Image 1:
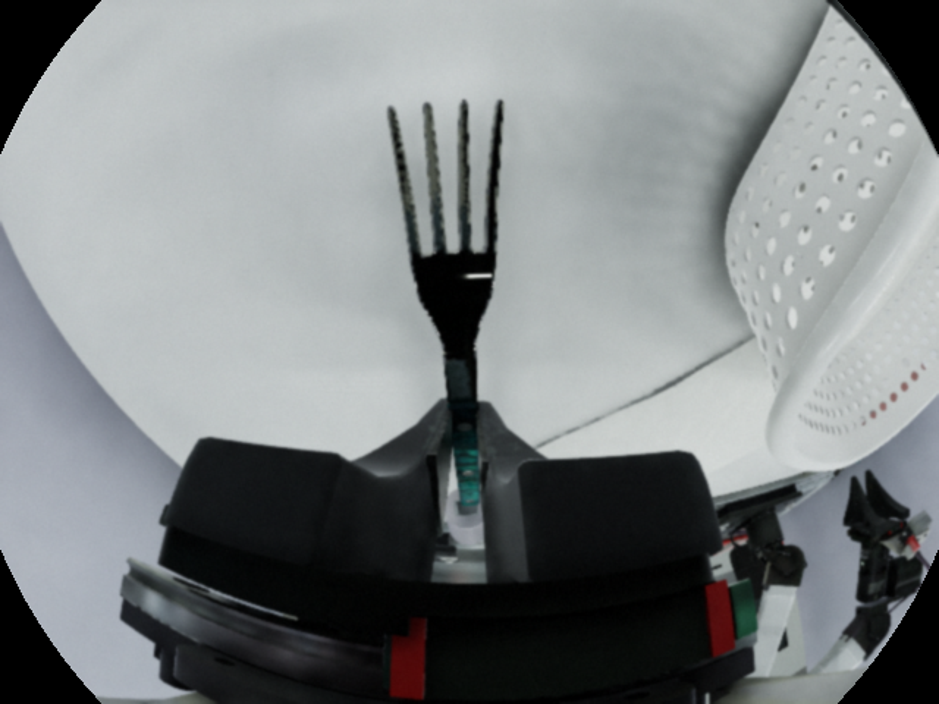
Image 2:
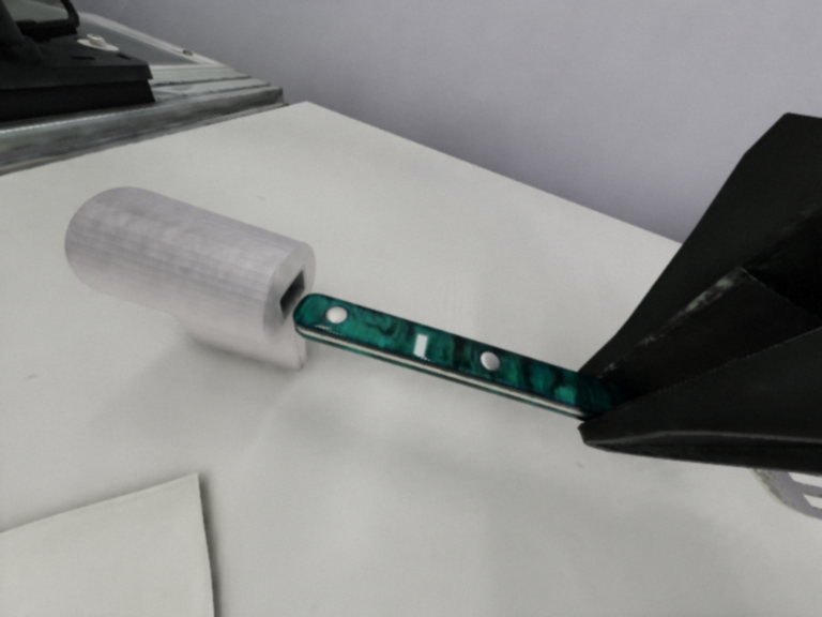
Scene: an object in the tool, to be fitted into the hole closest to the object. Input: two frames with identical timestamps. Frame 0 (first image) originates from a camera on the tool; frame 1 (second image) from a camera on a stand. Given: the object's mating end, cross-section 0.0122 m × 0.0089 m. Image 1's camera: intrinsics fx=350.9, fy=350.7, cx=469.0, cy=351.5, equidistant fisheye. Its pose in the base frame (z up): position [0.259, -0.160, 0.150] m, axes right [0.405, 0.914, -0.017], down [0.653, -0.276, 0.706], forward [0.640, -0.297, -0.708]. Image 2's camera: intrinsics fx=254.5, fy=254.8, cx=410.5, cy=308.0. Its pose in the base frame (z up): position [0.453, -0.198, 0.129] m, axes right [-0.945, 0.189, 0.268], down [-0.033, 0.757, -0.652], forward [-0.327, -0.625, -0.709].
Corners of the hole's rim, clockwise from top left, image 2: (302, 268), (304, 289), (284, 321), (279, 300)
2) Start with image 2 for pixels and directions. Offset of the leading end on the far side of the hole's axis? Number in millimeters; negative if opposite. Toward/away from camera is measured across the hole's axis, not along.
+1.7
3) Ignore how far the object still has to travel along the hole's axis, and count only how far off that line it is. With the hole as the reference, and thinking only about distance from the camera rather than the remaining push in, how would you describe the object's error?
Further from the camera than the target
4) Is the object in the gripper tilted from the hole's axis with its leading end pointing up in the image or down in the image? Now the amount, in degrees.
Down, 1°
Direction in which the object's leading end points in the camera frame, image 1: [0.03, 0.68, 0.73]
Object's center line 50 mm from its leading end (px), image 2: (458, 360)
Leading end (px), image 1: (469, 500)
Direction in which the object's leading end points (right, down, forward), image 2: [-0.95, -0.29, -0.04]
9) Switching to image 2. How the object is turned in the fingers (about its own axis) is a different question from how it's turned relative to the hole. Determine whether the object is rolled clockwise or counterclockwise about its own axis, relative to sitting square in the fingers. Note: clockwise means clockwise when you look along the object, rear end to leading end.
Counterclockwise
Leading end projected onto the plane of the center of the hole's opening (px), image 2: (290, 309)
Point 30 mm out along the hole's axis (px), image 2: (391, 325)
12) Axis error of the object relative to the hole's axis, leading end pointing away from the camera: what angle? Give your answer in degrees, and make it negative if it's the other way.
+2
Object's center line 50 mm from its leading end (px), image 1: (467, 471)
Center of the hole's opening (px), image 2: (293, 294)
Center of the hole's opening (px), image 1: (466, 507)
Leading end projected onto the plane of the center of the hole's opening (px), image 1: (470, 501)
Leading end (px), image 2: (297, 311)
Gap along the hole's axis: 2.3 mm
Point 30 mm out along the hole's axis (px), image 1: (463, 490)
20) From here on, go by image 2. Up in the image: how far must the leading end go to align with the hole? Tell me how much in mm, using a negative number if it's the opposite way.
+4.4
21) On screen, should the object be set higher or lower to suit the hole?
higher
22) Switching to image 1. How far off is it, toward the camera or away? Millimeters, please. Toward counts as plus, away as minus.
-3.7 mm
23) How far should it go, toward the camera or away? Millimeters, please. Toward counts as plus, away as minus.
+3.7 mm
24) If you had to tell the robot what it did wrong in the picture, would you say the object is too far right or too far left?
I'd say it's too far right.
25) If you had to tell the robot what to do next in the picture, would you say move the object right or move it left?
I'd say move it left.
